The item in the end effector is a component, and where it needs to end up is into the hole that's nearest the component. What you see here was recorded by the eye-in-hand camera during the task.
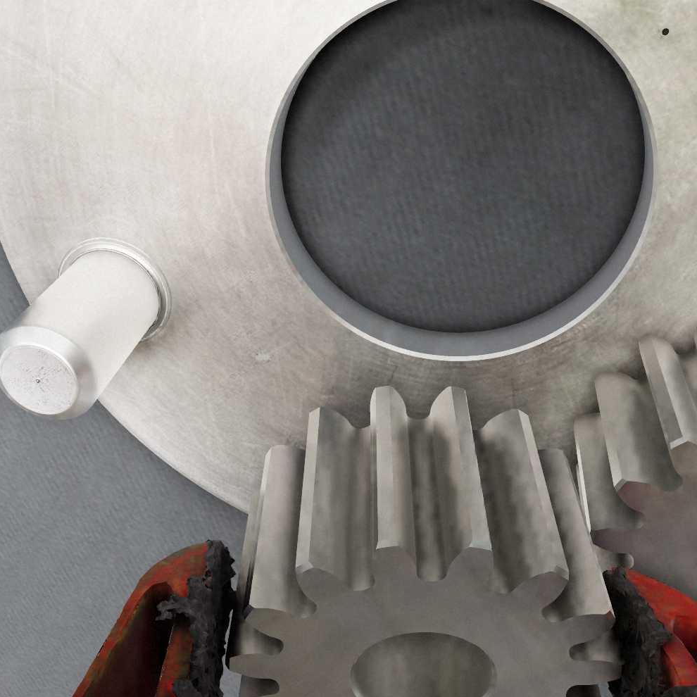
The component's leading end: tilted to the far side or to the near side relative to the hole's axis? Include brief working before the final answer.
Leading end at [412, 512]
20 mm back along its center line: [420, 639]
If it were straight, that would be at [397, 631]
The difference has a component of 5.8 px to the far side
At about 6.11 px/mm, that's 5.8 / 6.11 = 0.9 mm
Its rear end leans asin(0.9 / 20) = 3° that way, so its leading end points to the near side
Answer: Near side
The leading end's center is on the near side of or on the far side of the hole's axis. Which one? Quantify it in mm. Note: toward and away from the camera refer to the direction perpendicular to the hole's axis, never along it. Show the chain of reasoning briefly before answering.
Leading end at [412, 512], hole at [453, 194]
Gap along the axis ≈ 23.5 mm
Pushed straight in, it lands at [424, 412]
Its miss has a component of 218.0 px to the far side
Scale that way ≈ 6.13 px/mm
Offset = 218.0 / 6.13 = 35.6 mm
Answer: 35.6 mm to the far side
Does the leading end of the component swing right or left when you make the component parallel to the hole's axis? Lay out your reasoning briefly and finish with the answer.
Leading end at [412, 512]
20 mm back along its center line: [420, 639]
If it were straight, that would be at [397, 631]
The difference has a component of 24.2 px right
At about 8.99 px/mm, that's 24.2 / 8.99 = 2.7 mm
Its rear end leans asin(2.7 / 20) = 8° that way, so its leading end points left
Answer: Right
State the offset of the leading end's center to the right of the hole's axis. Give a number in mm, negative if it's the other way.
-0.2
